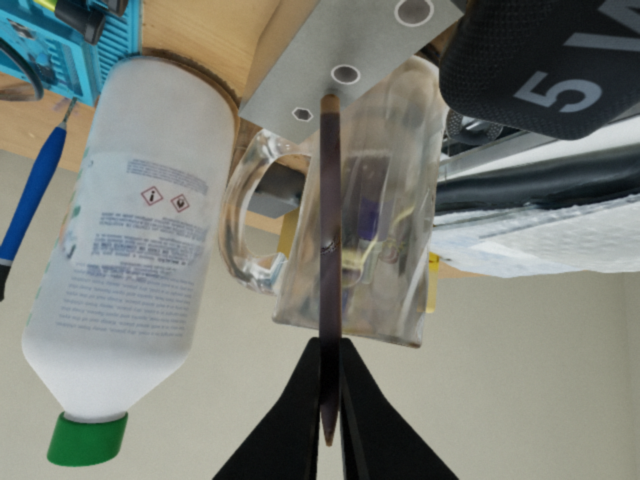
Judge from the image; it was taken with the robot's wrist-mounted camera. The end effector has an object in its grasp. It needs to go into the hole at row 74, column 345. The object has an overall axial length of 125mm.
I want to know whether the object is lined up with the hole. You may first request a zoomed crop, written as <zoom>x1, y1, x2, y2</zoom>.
<zoom>250, 20, 390, 160</zoom>
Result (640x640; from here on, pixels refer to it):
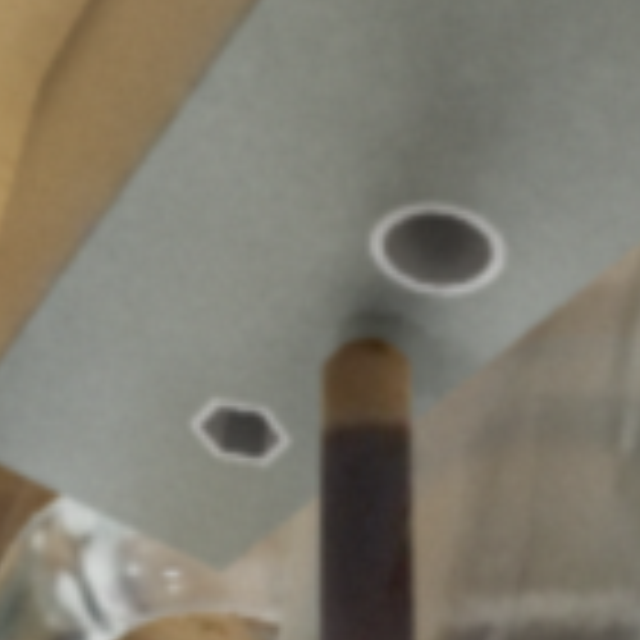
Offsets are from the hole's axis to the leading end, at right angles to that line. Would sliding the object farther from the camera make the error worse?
Yes
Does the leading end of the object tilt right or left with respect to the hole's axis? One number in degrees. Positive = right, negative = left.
-9
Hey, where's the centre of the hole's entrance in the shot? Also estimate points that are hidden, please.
(437, 249)
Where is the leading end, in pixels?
(366, 357)
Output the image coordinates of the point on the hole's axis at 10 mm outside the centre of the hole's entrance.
(418, 352)
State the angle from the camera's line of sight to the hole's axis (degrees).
48°
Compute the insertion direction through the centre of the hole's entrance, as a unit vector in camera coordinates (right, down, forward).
[0.17, -0.95, 0.26]
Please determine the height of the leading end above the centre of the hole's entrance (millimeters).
2.8 mm
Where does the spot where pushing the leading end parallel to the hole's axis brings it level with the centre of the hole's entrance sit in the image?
(371, 330)
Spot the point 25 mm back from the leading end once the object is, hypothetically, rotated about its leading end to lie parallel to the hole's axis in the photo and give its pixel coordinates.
(317, 608)
